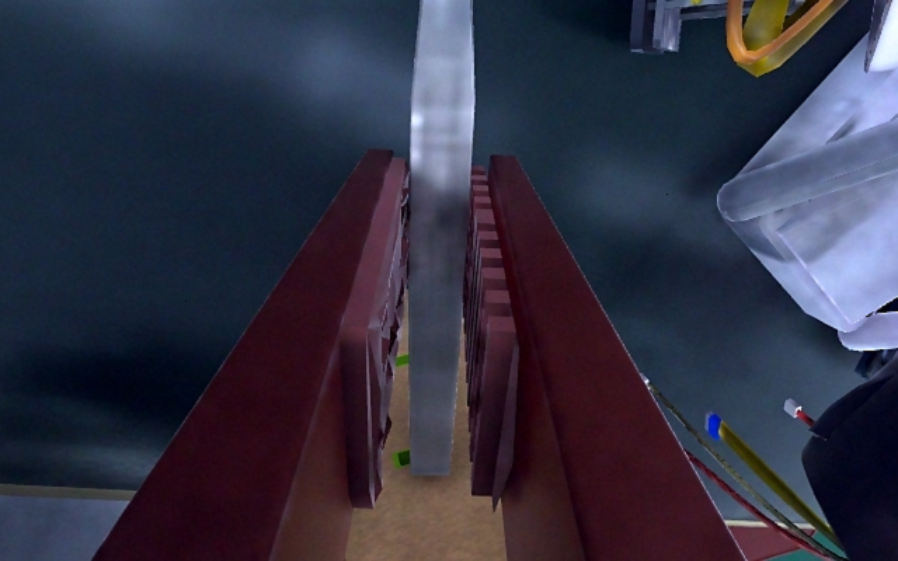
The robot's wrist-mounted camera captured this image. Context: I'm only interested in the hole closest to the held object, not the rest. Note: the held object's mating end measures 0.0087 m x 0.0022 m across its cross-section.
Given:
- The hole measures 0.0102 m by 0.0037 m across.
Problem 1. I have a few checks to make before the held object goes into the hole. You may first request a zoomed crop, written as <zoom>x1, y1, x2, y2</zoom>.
<zoom>350, 310, 580, 540</zoom>
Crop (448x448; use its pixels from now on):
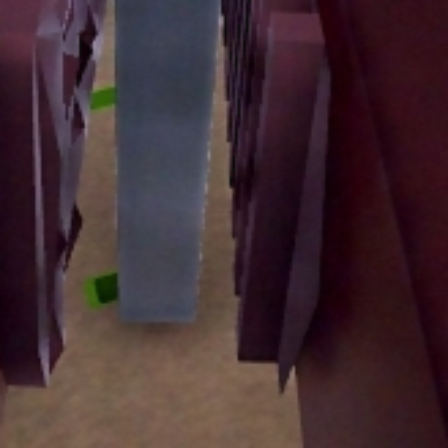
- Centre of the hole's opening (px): (139, 279)
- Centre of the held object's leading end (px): (157, 313)
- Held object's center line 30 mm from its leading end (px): (166, 102)
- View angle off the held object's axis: 38°
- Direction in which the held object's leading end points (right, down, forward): [-0.05, 0.85, 0.52]
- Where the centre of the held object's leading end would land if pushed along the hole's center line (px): (158, 322)
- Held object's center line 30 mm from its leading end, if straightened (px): (119, 99)
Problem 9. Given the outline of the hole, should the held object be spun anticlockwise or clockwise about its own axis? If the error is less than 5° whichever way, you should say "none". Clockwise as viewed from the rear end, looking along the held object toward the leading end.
Anticlockwise
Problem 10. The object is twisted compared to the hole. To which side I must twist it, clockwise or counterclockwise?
Counterclockwise
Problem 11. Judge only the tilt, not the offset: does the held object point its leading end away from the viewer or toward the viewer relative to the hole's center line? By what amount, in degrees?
Away, 2°
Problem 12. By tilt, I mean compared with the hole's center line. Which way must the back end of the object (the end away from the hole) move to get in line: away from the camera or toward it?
Away from the camera
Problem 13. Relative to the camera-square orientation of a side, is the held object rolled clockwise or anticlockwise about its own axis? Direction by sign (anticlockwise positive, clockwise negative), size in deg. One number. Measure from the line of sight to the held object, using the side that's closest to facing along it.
+2
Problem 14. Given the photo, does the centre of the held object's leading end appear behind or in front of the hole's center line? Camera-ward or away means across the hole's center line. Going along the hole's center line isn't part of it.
In front
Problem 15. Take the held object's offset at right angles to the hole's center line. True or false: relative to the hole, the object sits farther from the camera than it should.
False
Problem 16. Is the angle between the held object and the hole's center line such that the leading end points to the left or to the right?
Left
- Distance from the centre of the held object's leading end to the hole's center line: 7 mm
